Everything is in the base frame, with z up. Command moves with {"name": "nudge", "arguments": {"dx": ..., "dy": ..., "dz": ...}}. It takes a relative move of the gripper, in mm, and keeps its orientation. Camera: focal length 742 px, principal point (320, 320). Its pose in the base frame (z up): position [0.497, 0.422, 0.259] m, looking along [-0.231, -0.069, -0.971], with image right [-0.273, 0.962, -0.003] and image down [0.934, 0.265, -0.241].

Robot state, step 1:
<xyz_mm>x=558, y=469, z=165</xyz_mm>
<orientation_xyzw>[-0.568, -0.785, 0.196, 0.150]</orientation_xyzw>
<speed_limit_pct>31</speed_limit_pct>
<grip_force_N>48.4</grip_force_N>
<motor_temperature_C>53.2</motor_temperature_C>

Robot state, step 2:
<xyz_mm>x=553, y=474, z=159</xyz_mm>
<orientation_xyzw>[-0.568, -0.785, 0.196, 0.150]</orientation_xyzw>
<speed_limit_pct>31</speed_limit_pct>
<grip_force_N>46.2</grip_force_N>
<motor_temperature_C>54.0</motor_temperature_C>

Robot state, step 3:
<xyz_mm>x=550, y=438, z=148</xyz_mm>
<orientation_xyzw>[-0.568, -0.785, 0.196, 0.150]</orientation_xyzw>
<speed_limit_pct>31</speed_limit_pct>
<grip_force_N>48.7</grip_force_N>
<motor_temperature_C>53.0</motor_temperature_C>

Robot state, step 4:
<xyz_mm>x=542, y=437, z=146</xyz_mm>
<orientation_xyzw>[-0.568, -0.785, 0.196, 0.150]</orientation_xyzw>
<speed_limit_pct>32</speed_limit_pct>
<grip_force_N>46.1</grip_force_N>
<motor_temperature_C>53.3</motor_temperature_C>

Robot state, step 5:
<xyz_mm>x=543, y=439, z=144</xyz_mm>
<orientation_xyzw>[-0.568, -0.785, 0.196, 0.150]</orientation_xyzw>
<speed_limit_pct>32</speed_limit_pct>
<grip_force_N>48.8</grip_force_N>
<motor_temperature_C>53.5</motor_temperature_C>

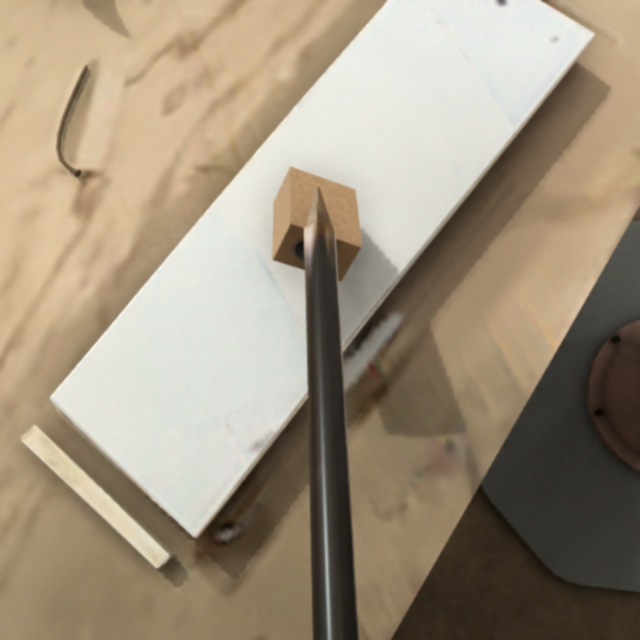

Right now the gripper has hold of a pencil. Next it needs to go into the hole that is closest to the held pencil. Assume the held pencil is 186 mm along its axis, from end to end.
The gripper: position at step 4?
x=542, y=437, z=146
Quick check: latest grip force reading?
48.8 N
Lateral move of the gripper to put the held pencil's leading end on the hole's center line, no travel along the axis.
{"name": "nudge", "arguments": {"dx": 11, "dy": 0, "dz": -17}}
